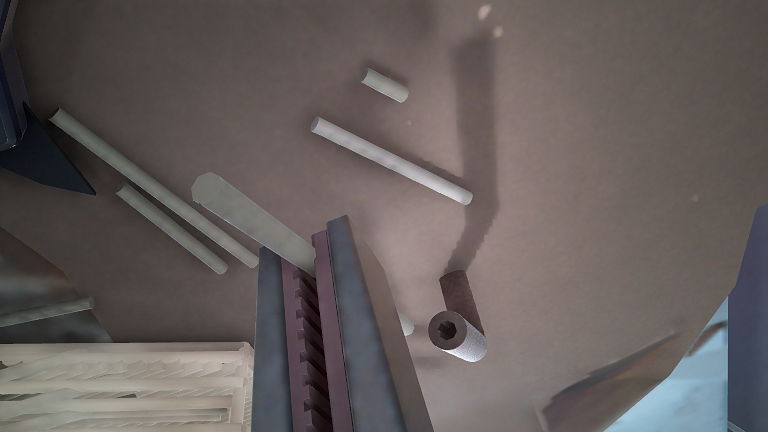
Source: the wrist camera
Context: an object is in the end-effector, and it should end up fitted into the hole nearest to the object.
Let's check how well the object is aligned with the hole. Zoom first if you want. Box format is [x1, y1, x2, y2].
[350, 240, 490, 380]
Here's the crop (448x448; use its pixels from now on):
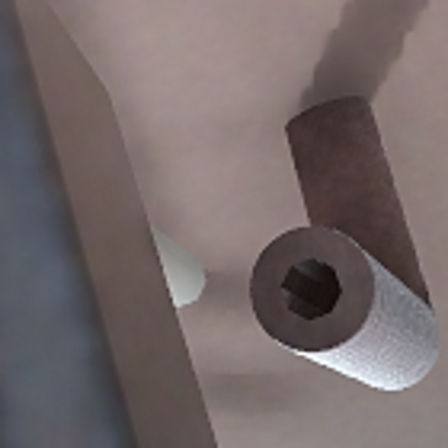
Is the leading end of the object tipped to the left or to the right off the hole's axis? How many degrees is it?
right, 2 degrees
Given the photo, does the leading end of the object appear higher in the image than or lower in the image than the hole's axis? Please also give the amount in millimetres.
higher, 0.4 mm
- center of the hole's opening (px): [311, 288]
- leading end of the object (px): [180, 279]
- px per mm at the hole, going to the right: 11.4
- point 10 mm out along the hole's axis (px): [291, 276]
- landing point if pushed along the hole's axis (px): [196, 287]
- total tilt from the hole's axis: 4 degrees
